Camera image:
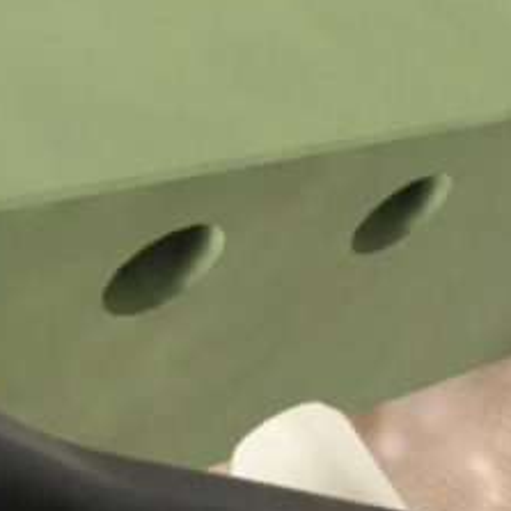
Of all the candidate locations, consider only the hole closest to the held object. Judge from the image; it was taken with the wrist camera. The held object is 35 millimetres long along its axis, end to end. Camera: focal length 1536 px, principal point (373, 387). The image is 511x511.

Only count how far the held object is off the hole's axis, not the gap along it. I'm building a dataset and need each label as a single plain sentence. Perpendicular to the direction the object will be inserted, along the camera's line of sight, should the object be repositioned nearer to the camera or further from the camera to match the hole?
It should be repositioned nearer to the camera.
